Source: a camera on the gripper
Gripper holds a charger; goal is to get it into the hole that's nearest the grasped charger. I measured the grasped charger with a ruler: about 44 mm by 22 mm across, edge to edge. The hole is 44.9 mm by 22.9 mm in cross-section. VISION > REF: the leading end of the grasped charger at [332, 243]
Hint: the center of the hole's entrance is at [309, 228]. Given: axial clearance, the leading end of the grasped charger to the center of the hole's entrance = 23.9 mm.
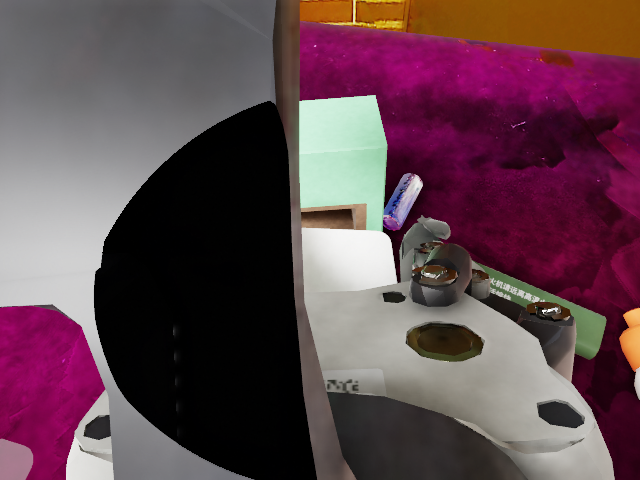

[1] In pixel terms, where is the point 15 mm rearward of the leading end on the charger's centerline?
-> [334, 274]

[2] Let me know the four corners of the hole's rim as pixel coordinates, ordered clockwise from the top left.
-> [258, 215], [355, 208], [355, 241], [266, 248]

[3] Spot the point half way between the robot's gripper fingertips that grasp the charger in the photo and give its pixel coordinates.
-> [338, 247]

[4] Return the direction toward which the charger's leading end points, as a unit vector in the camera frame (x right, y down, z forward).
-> [-0.03, -0.82, 0.57]

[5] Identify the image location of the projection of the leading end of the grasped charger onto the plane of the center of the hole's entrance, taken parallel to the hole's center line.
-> [329, 205]

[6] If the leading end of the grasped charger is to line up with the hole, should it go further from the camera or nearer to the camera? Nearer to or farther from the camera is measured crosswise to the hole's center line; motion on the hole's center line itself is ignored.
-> Further

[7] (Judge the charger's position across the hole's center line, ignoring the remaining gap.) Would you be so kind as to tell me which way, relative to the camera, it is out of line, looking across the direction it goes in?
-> Toward the camera

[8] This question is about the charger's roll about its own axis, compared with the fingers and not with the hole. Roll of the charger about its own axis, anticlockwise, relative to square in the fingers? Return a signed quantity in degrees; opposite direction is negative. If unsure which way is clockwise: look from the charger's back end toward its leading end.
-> -11

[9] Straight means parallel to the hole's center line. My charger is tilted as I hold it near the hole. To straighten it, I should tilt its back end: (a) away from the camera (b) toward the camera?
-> b

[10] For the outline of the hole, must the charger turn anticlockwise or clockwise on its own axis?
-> Anticlockwise

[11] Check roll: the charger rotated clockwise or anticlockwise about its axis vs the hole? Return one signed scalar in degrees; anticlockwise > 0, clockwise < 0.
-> -10

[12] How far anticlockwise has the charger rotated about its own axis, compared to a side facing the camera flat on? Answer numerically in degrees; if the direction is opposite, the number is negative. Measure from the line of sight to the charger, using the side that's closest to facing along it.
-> -10

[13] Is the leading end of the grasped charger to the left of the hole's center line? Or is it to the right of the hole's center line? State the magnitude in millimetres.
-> Right, 10.2 mm

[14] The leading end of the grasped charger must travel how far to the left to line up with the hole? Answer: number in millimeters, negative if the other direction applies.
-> 10.2

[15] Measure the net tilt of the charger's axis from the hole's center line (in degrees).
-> 8°
